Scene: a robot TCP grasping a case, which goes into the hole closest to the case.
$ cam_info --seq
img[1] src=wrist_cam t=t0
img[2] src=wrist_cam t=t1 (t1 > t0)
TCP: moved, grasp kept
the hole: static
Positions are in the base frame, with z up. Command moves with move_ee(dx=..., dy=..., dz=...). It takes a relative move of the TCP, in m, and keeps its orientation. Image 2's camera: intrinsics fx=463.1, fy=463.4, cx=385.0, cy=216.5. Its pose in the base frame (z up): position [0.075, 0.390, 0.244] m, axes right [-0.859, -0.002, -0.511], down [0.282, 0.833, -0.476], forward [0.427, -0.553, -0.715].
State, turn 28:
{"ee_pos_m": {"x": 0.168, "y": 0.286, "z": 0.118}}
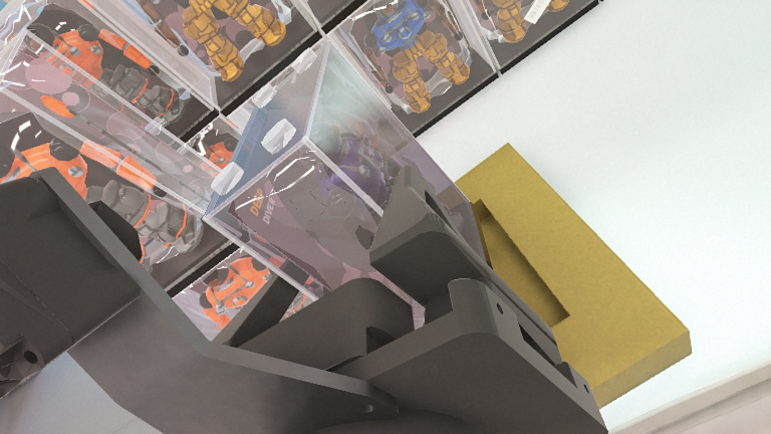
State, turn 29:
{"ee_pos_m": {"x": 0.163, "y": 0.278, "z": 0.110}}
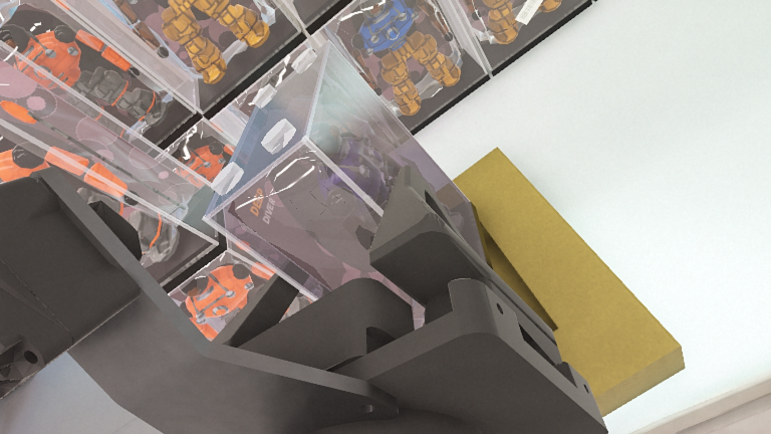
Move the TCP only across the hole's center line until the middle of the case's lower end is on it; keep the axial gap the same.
move_ee(dx=-0.005, dy=-0.003, dz=0.000)
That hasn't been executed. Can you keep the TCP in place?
move_ee(dx=0.000, dy=0.000, dz=0.000)
